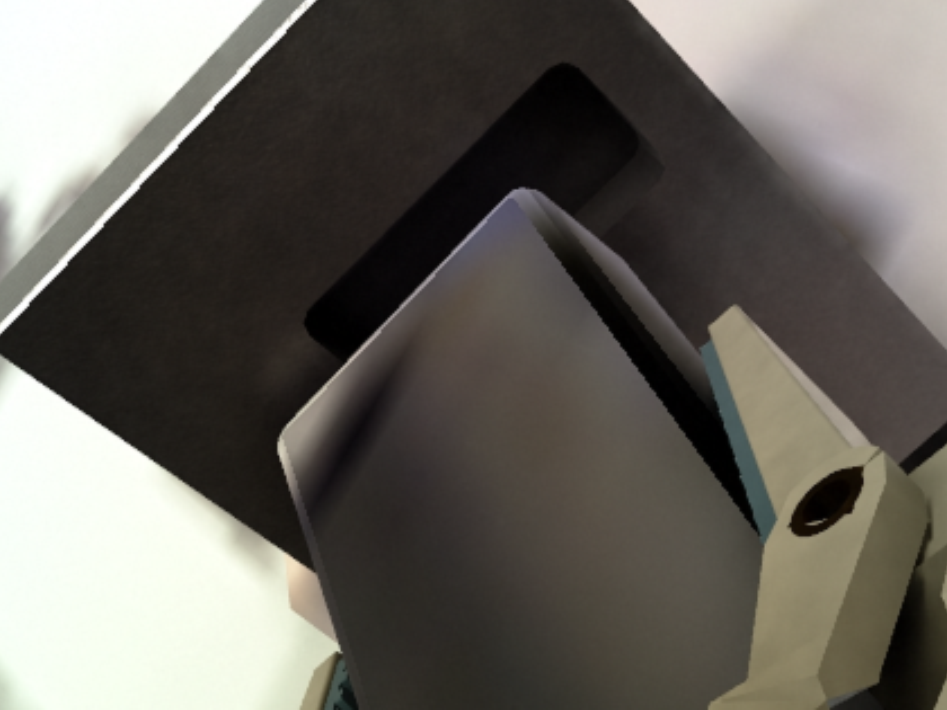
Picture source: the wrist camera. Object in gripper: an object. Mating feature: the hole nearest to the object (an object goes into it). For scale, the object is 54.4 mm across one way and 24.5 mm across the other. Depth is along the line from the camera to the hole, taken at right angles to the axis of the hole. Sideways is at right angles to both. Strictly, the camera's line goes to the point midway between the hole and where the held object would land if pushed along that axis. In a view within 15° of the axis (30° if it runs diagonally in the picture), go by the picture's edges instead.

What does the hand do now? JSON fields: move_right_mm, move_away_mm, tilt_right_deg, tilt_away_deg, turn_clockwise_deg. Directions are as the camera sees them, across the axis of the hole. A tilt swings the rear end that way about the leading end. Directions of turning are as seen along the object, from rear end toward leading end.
{"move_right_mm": 12.1, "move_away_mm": -9.7, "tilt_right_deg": -2, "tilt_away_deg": -10, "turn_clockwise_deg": 3}
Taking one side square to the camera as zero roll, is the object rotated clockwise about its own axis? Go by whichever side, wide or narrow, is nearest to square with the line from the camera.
No
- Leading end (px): (445, 345)
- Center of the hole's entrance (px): (484, 245)
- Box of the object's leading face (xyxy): [271, 176, 616, 493]
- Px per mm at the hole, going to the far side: 6.1
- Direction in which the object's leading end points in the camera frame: [-0.29, -0.52, 0.80]
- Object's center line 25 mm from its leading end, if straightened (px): (483, 431)
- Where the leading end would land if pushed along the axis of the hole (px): (439, 333)
